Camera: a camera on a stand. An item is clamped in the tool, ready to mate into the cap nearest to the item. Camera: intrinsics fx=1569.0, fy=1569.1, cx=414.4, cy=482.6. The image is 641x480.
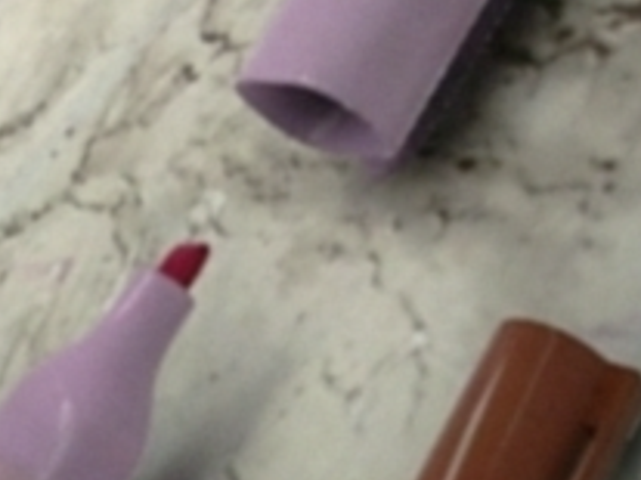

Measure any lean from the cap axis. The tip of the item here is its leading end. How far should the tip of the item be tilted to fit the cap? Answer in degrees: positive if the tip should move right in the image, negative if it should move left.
-3°
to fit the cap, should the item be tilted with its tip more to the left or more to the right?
left
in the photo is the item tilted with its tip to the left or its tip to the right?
right
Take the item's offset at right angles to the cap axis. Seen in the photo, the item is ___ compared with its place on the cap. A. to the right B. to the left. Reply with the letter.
B
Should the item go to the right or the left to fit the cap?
It should go to the right.
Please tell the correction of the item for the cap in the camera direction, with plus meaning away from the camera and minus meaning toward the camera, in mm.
-3.0 mm
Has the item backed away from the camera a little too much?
Yes
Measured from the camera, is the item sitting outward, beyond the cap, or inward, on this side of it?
Outward
